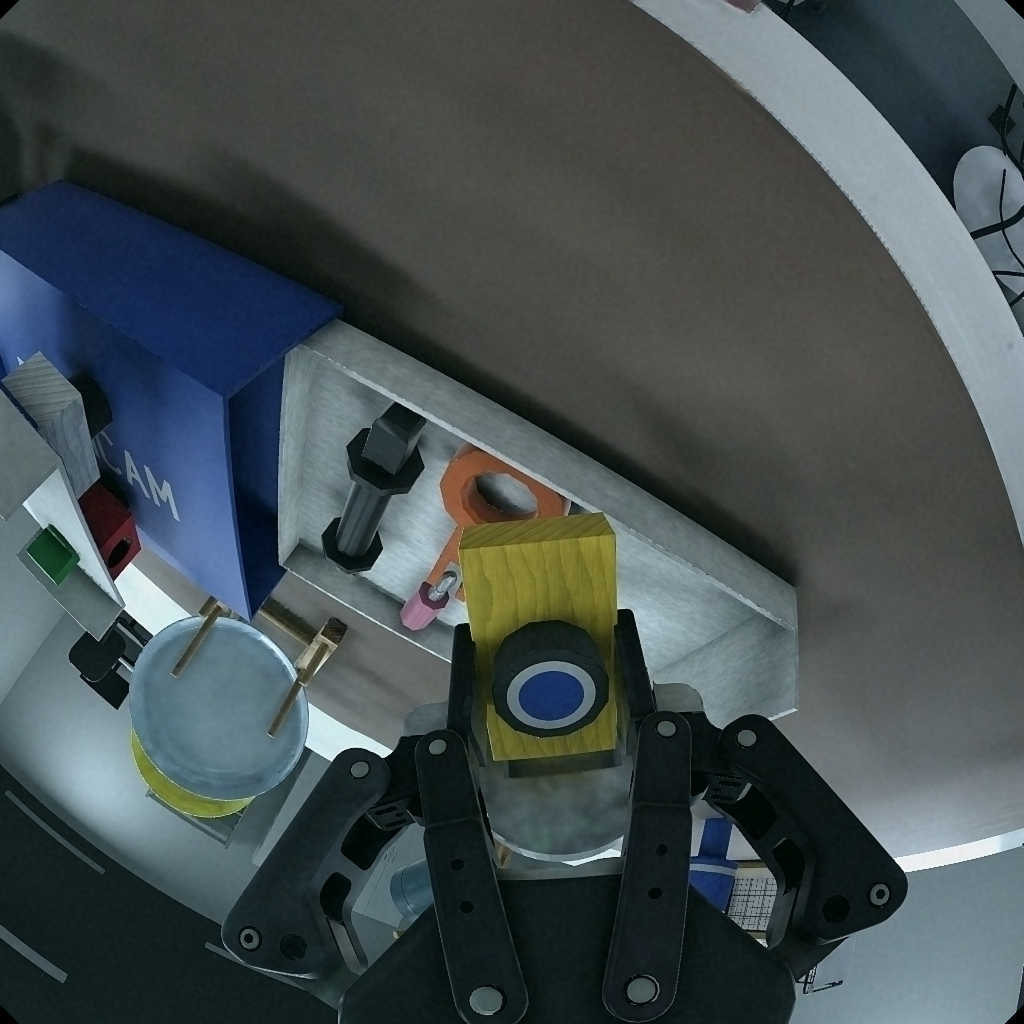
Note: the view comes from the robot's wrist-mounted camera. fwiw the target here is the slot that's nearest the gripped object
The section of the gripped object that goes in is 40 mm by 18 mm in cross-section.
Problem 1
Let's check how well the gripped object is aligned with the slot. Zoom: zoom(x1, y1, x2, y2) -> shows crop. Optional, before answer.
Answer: zoom(340, 420, 760, 840)
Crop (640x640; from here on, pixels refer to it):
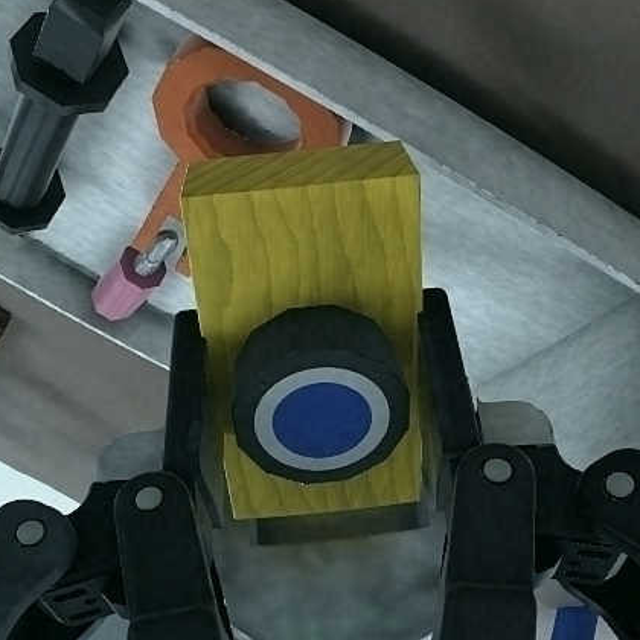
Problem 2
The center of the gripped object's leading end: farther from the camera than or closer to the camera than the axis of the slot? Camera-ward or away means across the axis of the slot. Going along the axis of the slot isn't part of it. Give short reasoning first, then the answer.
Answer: Leading end at (324, 484), slot at (336, 501)
Gap along the axis ≈ 6.6 mm
Pushed straight in, it lands at (325, 494)
Its miss has a component of 7.4 px farther from the camera
Scale that way ≈ 3.96 px/mm
Offset = 7.4 / 3.96 = 1.9 mm
=> farther
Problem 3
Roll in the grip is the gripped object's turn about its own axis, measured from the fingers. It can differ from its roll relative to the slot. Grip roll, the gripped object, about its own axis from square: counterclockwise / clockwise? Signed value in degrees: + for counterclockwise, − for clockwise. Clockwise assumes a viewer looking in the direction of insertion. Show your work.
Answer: Across its leading end, its midline runs from (235, 492) to (413, 474)
Square in the fingers, that would run from (235, 489) to (414, 476)
So it's rolled about 2° counterclockwise
=> 2
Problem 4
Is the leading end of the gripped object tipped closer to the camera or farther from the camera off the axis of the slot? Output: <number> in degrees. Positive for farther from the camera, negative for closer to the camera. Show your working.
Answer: If it were straight, the gripped object would be seen about 20° from end-on
It's seen about 45° from end-on
Its rear end leans 45 - 20 = 25° farther from the camera, so its leading end points closer to the camera
=> -25
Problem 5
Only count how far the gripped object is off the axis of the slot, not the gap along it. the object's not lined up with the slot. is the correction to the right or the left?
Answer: to the right
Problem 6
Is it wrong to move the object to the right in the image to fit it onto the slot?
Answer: No
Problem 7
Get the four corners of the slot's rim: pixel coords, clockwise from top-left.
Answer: (246, 472), (418, 453), (430, 527), (249, 546)
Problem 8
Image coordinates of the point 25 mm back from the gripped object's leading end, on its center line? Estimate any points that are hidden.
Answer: (317, 399)
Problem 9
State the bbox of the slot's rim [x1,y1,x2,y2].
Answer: [246, 453, 430, 546]
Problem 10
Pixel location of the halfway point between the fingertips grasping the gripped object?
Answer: (314, 328)
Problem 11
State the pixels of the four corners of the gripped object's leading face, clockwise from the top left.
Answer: (236, 465), (407, 448), (420, 502), (234, 520)
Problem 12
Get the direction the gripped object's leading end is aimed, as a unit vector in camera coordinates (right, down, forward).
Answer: [0.10, 0.95, 0.31]
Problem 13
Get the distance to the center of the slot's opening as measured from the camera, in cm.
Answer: 17.8 cm
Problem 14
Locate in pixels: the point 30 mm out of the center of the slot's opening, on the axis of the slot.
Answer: (334, 452)
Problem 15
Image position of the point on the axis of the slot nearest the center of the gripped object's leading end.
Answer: (336, 491)
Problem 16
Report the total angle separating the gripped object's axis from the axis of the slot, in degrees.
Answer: 25
